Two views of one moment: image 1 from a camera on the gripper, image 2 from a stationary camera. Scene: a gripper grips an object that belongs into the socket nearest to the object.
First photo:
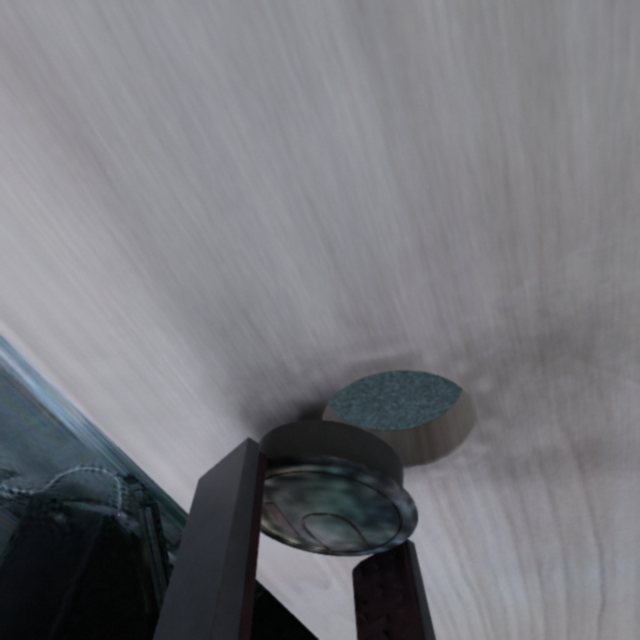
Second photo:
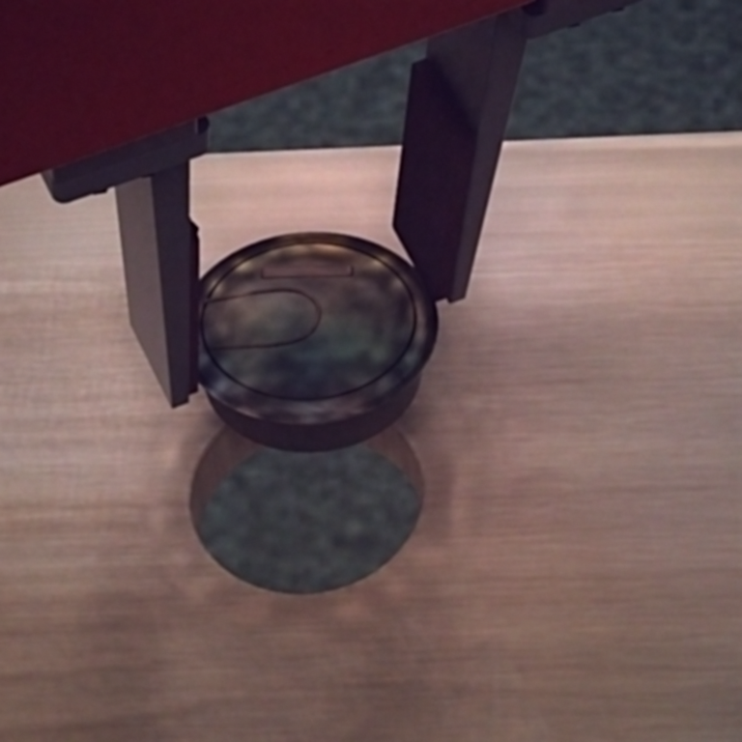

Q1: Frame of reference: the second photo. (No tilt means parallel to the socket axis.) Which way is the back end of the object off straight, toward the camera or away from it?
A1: Away from the camera, by 7.3°.
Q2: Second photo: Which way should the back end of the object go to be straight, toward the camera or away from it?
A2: Toward the camera, by 7.3°.
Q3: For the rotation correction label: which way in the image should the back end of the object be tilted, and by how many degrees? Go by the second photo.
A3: Left, 2.5°
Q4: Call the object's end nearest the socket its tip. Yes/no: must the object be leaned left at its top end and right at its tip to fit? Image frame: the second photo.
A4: yes
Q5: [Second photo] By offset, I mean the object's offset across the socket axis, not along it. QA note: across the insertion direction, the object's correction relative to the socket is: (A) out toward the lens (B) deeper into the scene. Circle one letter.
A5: A
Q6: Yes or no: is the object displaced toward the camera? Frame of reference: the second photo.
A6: No
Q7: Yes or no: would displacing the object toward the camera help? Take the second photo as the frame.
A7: Yes
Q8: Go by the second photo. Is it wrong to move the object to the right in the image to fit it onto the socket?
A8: Yes
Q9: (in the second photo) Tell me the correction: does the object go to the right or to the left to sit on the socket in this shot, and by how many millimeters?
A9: To the left, 4.7 millimeters
